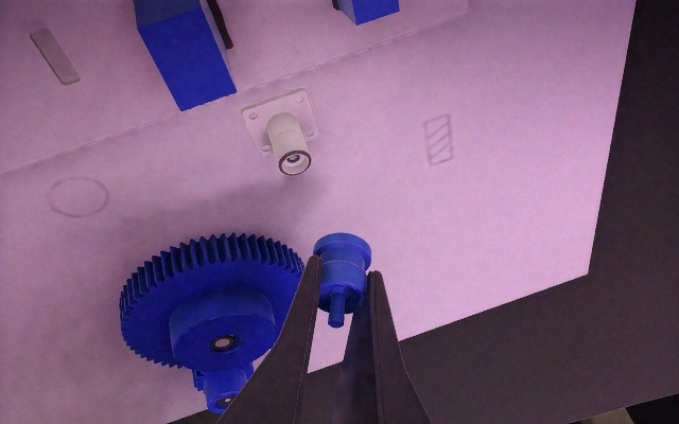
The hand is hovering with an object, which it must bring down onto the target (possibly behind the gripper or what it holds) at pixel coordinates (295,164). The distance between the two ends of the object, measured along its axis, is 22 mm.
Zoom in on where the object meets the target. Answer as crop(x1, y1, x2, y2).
crop(150, 60, 460, 370)
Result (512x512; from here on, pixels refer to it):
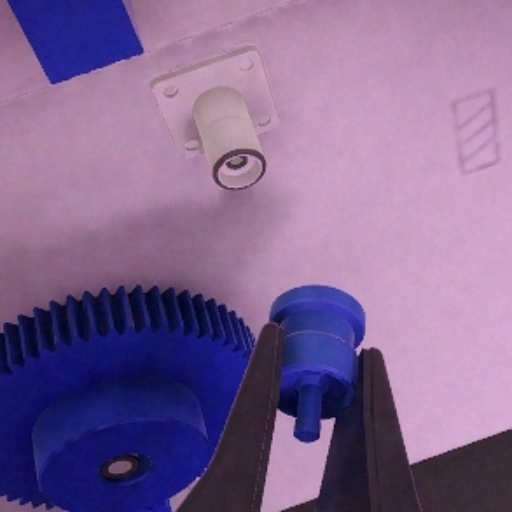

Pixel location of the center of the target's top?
[240, 171]

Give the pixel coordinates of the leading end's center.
[317, 314]

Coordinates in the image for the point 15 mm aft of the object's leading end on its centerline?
[310, 393]

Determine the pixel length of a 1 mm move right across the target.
6.6

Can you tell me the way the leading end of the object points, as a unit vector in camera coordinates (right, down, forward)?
[0.07, -0.72, 0.69]

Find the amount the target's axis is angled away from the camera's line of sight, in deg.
46

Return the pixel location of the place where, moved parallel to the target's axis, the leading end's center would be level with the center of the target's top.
[288, 233]

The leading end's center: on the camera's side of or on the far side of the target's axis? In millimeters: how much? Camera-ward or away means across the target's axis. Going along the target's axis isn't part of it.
17.3 mm to the far side

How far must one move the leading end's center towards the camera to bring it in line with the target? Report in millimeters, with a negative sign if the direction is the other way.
17.3

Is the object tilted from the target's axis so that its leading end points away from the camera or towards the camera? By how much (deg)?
7° away

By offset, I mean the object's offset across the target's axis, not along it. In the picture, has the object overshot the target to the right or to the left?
It has overshot to the right.

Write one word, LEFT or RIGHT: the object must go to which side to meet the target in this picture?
LEFT

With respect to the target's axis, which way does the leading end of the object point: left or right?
right

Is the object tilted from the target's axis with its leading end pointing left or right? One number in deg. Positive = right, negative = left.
19
